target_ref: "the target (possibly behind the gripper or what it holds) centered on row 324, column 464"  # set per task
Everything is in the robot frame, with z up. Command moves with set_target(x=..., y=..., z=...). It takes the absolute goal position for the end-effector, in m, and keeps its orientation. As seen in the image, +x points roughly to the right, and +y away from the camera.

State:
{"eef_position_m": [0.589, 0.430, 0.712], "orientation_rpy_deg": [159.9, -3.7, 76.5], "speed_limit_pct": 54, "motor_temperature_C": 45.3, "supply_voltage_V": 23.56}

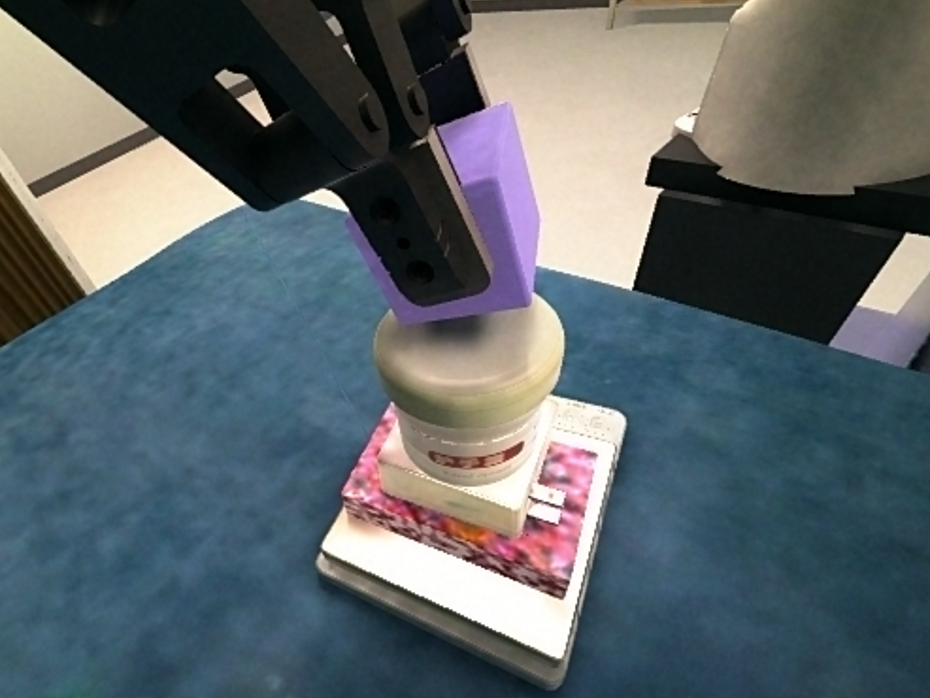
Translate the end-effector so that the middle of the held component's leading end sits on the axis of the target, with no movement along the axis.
set_target(x=0.586, y=0.420, z=0.712)
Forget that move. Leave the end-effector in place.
set_target(x=0.589, y=0.430, z=0.712)
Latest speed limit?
54%
